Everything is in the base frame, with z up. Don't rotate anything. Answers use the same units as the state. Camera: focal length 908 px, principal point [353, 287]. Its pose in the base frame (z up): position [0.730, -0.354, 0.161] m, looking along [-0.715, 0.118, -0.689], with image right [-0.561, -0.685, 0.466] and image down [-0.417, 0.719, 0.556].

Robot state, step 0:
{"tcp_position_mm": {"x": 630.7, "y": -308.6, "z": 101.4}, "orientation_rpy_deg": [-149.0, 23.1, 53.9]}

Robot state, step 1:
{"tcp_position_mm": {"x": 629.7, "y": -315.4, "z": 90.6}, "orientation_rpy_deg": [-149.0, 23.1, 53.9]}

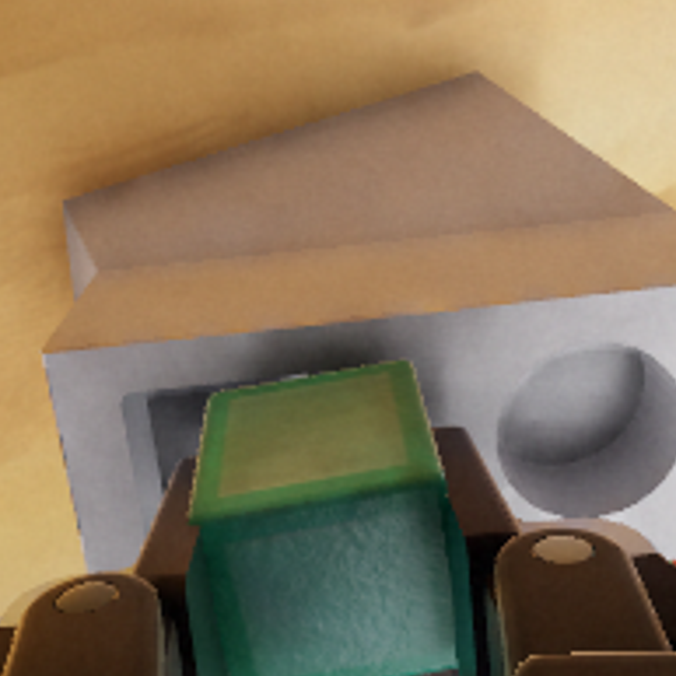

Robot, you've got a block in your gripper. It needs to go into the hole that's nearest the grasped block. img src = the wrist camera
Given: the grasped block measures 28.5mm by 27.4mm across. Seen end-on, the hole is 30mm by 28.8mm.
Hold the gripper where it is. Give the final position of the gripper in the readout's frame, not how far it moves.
{"x": 629.7, "y": -315.4, "z": 90.6}
